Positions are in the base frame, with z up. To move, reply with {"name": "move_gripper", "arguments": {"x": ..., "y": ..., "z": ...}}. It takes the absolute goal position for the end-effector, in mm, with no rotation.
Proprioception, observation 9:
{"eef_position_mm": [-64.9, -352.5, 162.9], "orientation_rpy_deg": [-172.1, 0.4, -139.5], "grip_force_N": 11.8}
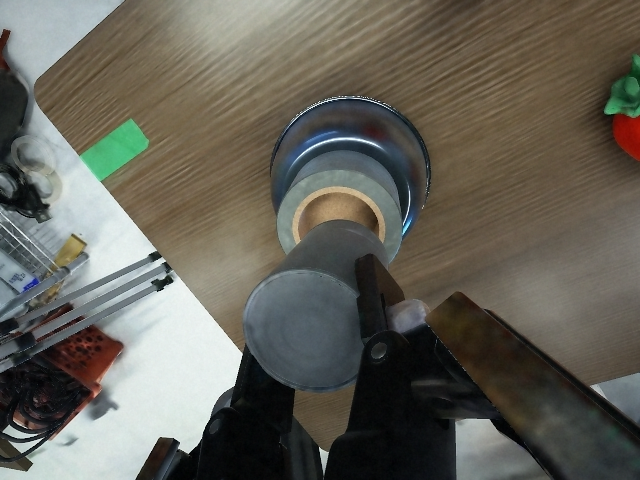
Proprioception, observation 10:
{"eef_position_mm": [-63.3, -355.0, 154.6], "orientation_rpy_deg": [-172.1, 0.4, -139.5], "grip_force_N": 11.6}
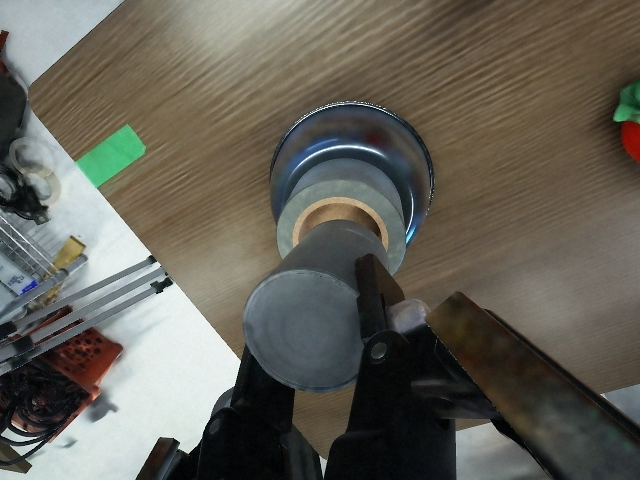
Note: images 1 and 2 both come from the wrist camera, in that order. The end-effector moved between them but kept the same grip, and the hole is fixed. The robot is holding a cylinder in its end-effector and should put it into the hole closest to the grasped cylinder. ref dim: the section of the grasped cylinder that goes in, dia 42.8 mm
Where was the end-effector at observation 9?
[-64.9, -352.5, 162.9]

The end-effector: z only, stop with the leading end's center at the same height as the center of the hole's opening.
{"name": "move_gripper", "arguments": {"x": -63.3, "y": -355.0, "z": 126.5}}

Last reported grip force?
11.6 N
